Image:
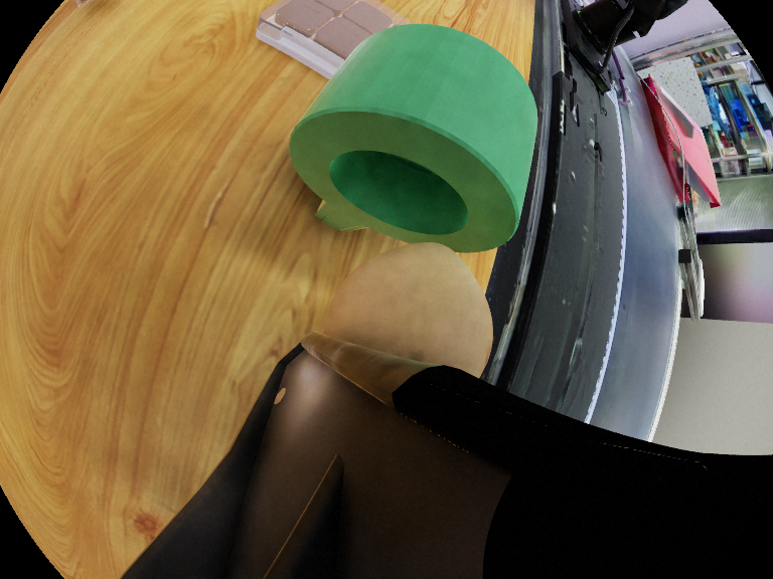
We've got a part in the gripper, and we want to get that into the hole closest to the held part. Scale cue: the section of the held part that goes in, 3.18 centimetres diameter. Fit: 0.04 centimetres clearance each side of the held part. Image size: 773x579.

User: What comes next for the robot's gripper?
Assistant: Move the part 12.5 mm left and 2.9 mm away from the camera. Then push it straight in.
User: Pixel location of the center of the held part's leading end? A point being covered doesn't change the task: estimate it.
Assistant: (441, 246)
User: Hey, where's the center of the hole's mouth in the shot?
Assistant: (396, 198)
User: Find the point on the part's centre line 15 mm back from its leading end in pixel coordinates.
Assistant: (415, 315)
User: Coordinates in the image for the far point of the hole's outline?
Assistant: (391, 225)
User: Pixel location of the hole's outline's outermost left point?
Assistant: (329, 175)
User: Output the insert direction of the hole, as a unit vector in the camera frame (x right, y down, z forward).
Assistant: [0.36, -0.92, 0.16]
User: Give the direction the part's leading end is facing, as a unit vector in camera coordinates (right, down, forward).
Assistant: [0.37, -0.92, 0.14]
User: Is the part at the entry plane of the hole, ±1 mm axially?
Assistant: No
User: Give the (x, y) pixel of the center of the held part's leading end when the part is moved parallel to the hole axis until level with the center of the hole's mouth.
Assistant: (452, 214)
